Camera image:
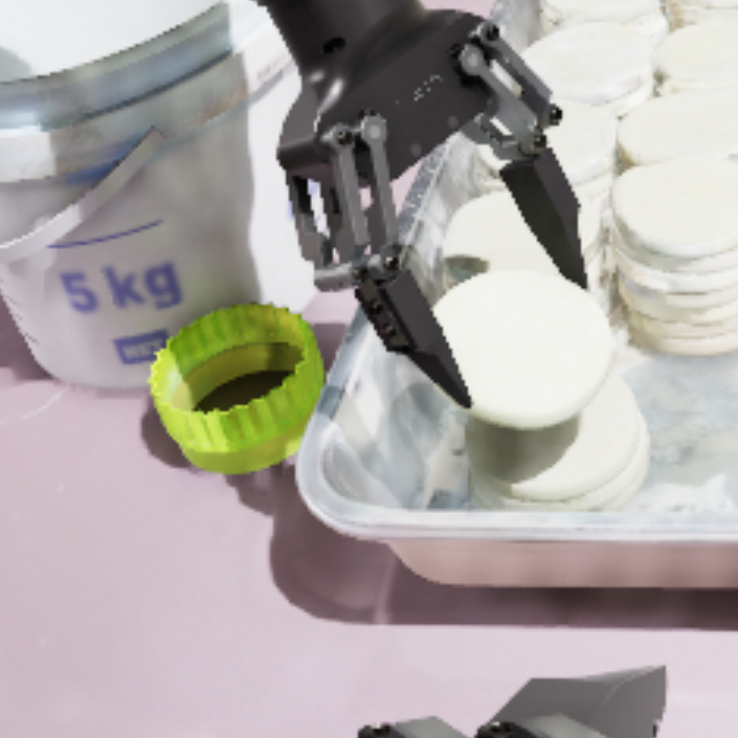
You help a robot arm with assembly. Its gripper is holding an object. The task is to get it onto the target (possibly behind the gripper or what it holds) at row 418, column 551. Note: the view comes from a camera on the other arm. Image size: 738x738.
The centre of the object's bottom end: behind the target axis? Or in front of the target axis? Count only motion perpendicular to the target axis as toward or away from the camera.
In front

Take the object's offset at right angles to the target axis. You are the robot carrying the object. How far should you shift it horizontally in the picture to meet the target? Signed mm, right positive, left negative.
+8 mm

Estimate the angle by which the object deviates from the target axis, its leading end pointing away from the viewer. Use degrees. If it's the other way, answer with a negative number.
10

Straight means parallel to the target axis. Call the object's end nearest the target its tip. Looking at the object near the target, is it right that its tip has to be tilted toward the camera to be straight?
Yes

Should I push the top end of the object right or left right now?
Left

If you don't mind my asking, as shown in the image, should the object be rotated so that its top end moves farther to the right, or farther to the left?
Its top end should move 9° farther to the left.
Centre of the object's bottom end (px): [518, 353]
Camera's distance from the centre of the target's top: 60.5 cm
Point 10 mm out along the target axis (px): [547, 400]
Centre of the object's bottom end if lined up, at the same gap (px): [536, 339]
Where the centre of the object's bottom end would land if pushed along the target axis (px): [534, 433]
